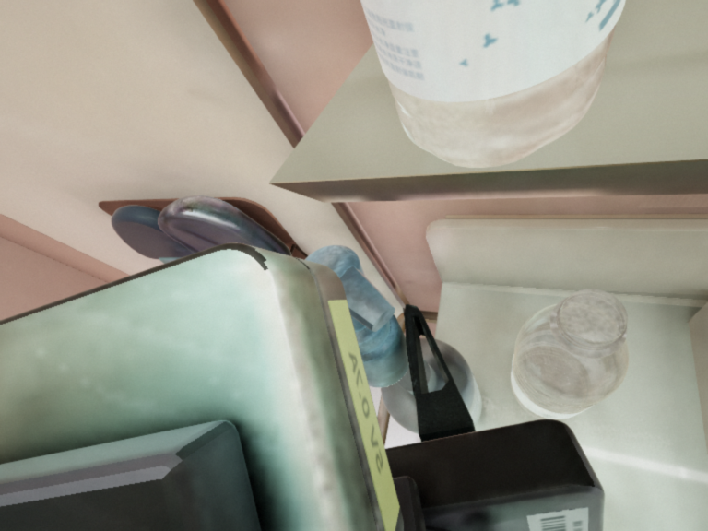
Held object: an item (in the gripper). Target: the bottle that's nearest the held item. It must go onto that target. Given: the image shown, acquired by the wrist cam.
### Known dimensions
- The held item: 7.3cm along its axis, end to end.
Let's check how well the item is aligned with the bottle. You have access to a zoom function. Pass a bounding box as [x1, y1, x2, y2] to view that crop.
[320, 260, 490, 430]
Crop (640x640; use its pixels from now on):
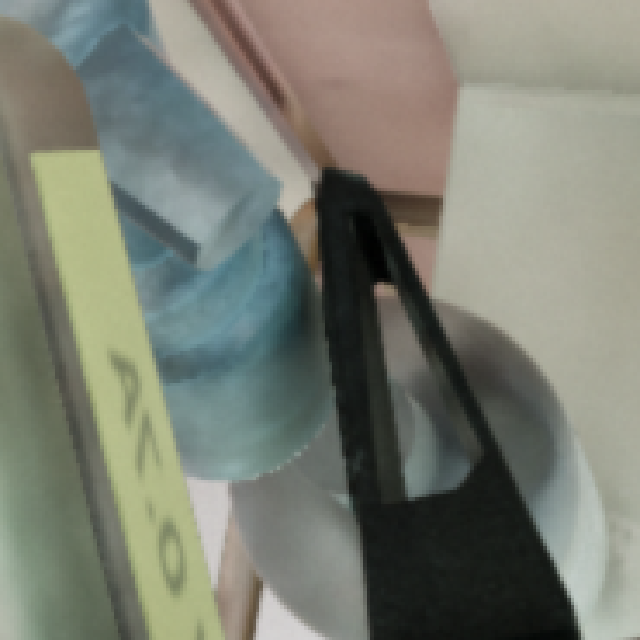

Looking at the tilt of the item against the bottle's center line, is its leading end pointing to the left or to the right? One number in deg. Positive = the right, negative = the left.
0

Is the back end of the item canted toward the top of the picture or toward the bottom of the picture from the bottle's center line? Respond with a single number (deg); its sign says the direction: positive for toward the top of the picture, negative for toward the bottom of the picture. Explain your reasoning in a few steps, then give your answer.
Leading end at x=233, y=372
50 mm back along its center line: x=95, y=152
If it were straight, that would be at x=91, y=261
The difference has a component of 114.4 px toward the top of the picture
At about 9.44 px/mm, that's 114.4 / 9.44 = 12.1 mm
Its back end leans asin(12.1 / 50) = 14° that way, so its leading end points toward the bottom of the picture
Final answer: 14

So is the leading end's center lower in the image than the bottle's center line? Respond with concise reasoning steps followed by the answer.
Leading end at x=233, y=372, bottle at x=349, y=426
Gap along the axis ≈ 77.3 mm
Pushed straight on, it lands at x=355, y=466
Its miss has a component of 40.9 px toward the bottom of the picture
Scale that way ≈ 5.82 px/mm
Offset = 40.9 / 5.82 = 7.0 mm
Final answer: Yes

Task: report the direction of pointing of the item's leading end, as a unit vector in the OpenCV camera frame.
[0.34, 0.64, 0.69]

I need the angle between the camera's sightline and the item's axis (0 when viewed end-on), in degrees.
31°
